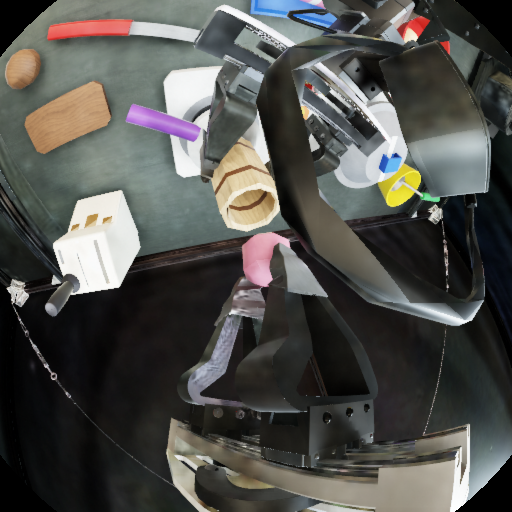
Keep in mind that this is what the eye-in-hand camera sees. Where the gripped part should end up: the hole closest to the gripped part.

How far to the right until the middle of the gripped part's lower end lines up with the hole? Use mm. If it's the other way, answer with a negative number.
0.2
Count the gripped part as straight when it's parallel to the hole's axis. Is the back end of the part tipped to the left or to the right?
left
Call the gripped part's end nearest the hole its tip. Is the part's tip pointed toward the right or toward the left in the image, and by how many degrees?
Toward the right, 12°
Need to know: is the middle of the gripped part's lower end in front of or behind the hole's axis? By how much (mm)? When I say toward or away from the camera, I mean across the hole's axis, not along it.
in front, 0.5 mm
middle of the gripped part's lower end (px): (265,242)
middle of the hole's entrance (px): (252,209)
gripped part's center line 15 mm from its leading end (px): (267,263)
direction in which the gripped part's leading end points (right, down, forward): [-0.07, -0.83, 0.55]
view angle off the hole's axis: 47°
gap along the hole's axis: 29.4 mm
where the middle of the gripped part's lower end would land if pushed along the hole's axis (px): (252,209)
